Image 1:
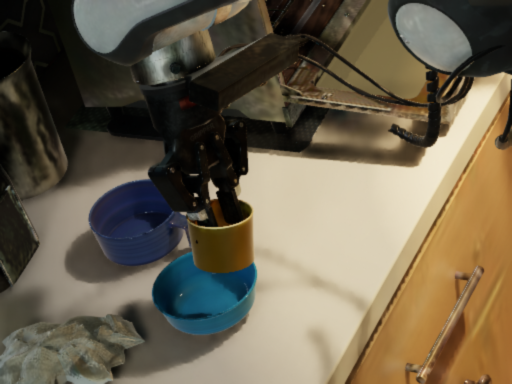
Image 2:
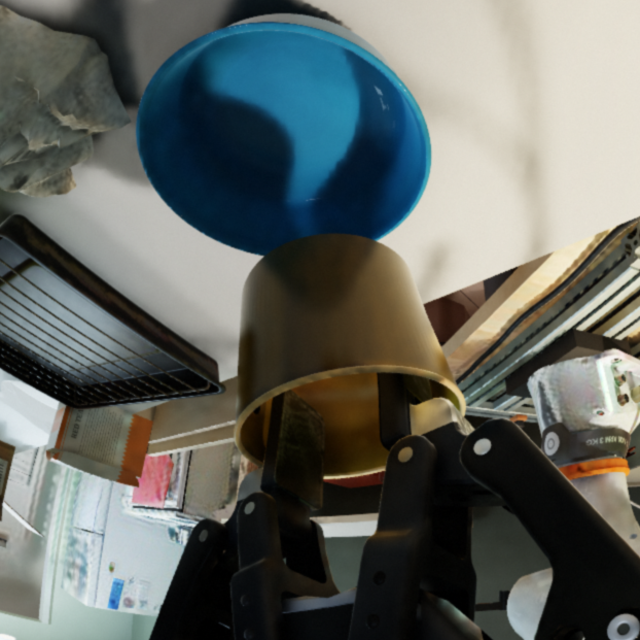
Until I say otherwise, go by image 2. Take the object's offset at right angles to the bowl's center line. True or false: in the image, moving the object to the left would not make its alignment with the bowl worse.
True
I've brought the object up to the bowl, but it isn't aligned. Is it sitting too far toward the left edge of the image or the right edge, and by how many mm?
The right edge, 28.3 mm
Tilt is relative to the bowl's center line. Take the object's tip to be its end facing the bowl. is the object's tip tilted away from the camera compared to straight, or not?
yes
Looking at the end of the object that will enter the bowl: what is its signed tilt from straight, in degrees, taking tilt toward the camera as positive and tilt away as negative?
-11°
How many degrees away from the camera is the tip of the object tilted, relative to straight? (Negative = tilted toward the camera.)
11°
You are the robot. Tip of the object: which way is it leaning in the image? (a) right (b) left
b
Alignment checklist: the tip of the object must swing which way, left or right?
right
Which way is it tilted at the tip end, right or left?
left
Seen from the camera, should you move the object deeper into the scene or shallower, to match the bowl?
Shallower
